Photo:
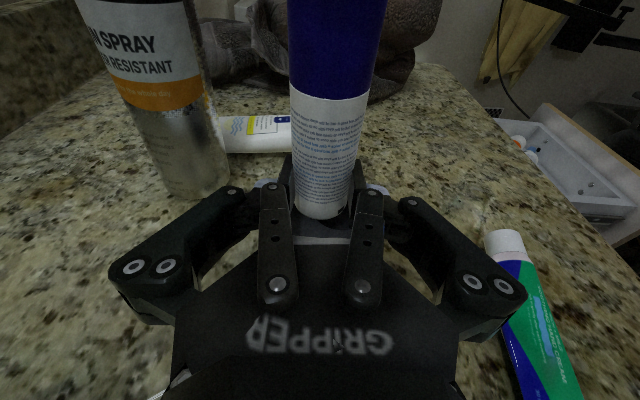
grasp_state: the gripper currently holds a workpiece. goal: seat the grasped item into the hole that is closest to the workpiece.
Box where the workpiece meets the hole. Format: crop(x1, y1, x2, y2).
crop(140, 0, 490, 350)
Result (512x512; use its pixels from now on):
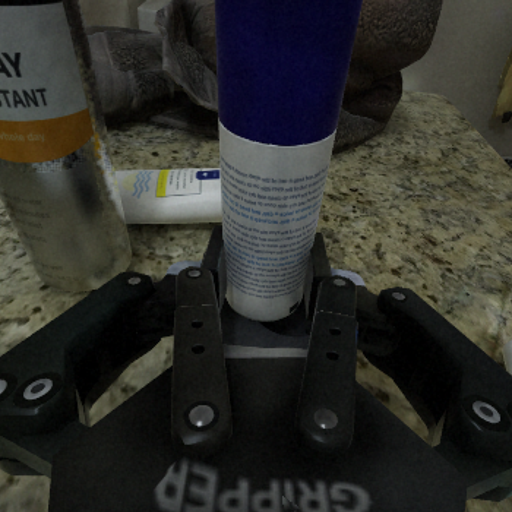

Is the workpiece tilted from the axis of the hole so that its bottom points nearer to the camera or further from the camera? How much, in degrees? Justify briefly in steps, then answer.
If it were straight, the workpiece would be seen about 43° from end-on
It's seen about 42° from end-on
Its top leans 43 - 42 = 1° nearer to the camera, so its bottom points further from the camera
Answer: 1 degree further

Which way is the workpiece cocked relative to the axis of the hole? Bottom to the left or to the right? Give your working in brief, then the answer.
Bottom at (263, 294)
50 mm back along its center line: (270, 207)
If it were straight, that would be at (277, 207)
The difference has a component of 7.0 px to the left
At about 2.59 px/mm, that's 7.0 / 2.59 = 2.7 mm
Its top leans asin(2.7 / 50) = 3° that way, so its bottom points to the right
Answer: right

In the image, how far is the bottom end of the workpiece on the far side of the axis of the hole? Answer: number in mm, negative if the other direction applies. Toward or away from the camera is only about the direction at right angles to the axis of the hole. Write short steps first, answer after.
Bottom at (263, 294), hole at (290, 303)
Gap along the axis ≈ 0.9 mm
Pushed straight in, it lands at (263, 295)
Its miss has a component of 1.8 px further from the camera
Scale that way ≈ 1.52 px/mm
Offset = 1.8 / 1.52 = 1.2 mm
Answer: 1.2

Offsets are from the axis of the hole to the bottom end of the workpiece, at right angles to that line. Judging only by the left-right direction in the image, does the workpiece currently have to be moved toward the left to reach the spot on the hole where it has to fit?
No

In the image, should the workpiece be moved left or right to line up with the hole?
Right
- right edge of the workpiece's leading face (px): (299, 300)
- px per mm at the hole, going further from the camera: 1.5
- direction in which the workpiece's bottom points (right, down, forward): [-0.06, 0.67, 0.74]
